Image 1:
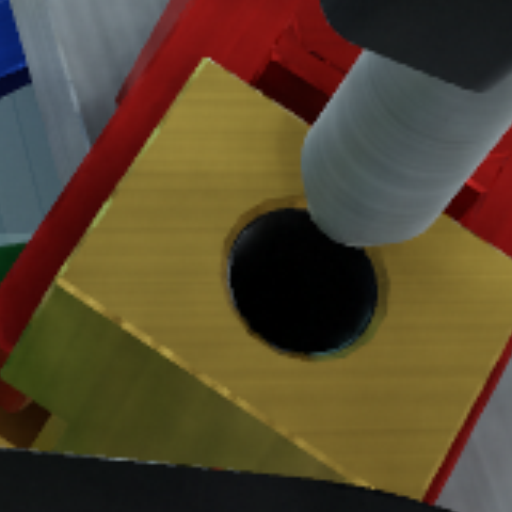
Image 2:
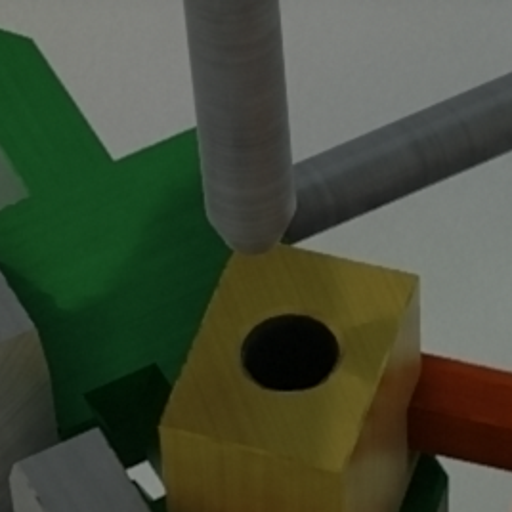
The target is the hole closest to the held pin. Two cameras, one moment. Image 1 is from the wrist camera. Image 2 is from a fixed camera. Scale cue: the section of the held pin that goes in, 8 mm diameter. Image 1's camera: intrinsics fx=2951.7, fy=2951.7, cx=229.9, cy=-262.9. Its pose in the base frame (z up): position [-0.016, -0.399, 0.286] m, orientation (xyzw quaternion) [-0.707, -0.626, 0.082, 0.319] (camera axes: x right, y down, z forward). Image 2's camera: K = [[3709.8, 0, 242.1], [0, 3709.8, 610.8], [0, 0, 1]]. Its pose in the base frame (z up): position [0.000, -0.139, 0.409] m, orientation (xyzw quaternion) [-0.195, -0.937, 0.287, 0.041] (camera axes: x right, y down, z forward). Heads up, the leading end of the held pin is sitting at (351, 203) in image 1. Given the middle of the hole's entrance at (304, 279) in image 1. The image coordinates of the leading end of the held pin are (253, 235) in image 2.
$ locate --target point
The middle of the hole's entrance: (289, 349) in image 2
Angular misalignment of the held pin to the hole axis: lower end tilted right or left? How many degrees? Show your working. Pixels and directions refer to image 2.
Lower end at (253, 235)
20 mm back along its center line: (239, 83)
If it were straight, that would be at (245, 85)
The difference has a component of 6.8 px left
At about 11.72 px/mm, that's 6.8 / 11.72 = 0.6 mm
Its rear end leans asin(0.6 / 20) = 2° that way, so its lower end points right
Final answer: 2° right
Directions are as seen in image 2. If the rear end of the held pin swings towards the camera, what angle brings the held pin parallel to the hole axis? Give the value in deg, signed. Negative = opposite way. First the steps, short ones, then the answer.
If it were straight, the held pin would be seen about 40° from end-on
It's seen about 40° from end-on
Its rear end leans 40 - 40 = 0°
Final answer: 0
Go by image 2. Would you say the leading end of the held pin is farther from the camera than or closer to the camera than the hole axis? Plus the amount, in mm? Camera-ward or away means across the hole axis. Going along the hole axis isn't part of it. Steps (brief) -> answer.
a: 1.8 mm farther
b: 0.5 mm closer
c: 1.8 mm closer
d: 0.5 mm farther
Image 2: lower end at (253, 235), hole at (289, 349)
Image 1: lower end at (351, 203), hole at (304, 279)
Let g be the gap along the axis, d the offset away from image 2's camera, and s the offset to the right in image 2
s ≈ -2.8 mm
In image 2 it looks 10.4 mm out along the axis: 0.61 g + 0.79 d + 0.01 s = 10.4
In image 1 it looks 4.7 mm out along the axis: 0.51 g - 0.36 d + 0.78 s = 4.7
Solving: g = 14.8 mm, d = 1.8 mm
Final answer: a
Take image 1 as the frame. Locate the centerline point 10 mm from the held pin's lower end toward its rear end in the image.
(410, 122)
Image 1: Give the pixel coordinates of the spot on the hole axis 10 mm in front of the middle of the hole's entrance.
(359, 205)
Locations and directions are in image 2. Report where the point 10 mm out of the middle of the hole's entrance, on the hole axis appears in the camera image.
(286, 282)
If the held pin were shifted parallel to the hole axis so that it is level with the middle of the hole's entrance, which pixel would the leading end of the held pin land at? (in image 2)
(258, 336)
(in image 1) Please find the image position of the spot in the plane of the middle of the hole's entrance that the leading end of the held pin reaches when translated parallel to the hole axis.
(269, 314)
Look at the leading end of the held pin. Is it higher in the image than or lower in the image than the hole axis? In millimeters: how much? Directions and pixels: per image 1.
2.5 mm lower
